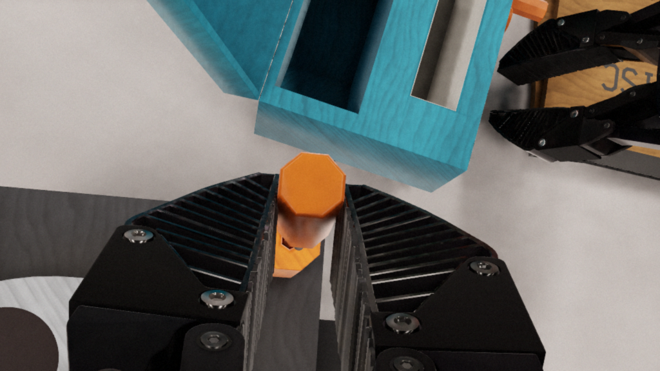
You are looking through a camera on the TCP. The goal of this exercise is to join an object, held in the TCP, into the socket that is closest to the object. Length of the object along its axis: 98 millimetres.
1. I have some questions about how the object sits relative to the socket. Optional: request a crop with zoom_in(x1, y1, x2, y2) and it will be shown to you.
zoom_in(230, 180, 330, 280)
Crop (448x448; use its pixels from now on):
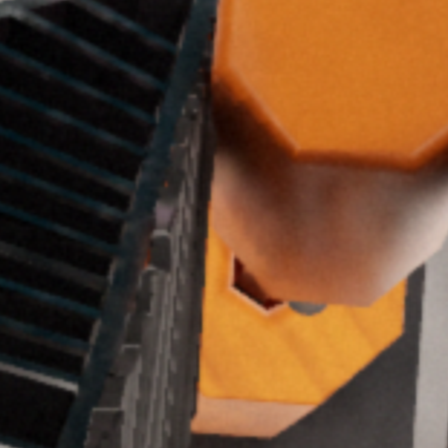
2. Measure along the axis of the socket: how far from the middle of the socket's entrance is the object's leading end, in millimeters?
Can't tell exactly when looking along the axis: about 4 to 32 mm. A look from the side would help.
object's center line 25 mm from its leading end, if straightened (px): (343, 258)
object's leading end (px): (307, 295)
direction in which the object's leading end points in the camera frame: [-0.07, 0.21, 0.97]
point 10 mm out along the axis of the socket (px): (283, 252)
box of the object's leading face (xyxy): [284, 272, 331, 318]
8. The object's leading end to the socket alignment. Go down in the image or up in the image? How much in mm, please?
4.1 mm up
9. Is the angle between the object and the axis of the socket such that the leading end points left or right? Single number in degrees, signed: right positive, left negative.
+3.9
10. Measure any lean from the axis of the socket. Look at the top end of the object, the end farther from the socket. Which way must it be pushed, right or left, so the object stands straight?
Right
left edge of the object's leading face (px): (284, 294)
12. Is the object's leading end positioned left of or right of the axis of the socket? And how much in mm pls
1.2 mm right
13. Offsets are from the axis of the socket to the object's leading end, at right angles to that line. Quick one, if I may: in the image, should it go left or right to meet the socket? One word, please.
left
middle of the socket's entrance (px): (272, 266)
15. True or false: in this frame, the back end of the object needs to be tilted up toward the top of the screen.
False
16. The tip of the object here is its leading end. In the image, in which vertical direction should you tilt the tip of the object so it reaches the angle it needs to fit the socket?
Up
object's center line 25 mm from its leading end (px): (318, 247)
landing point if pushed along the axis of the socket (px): (286, 317)
